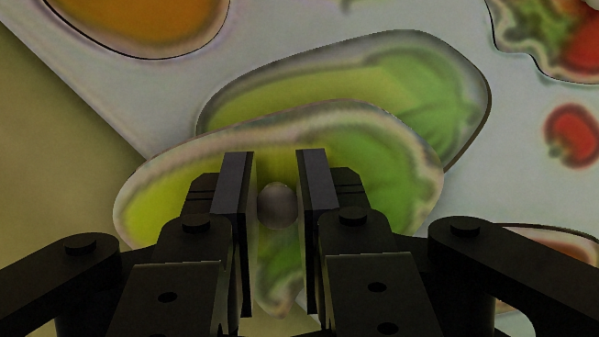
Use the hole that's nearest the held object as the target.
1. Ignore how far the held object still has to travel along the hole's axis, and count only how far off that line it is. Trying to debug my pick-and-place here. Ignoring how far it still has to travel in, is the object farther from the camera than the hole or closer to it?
Farther

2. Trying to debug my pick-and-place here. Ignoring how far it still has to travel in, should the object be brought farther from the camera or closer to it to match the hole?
Closer

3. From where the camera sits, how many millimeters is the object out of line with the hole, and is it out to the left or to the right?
22 mm, to the left
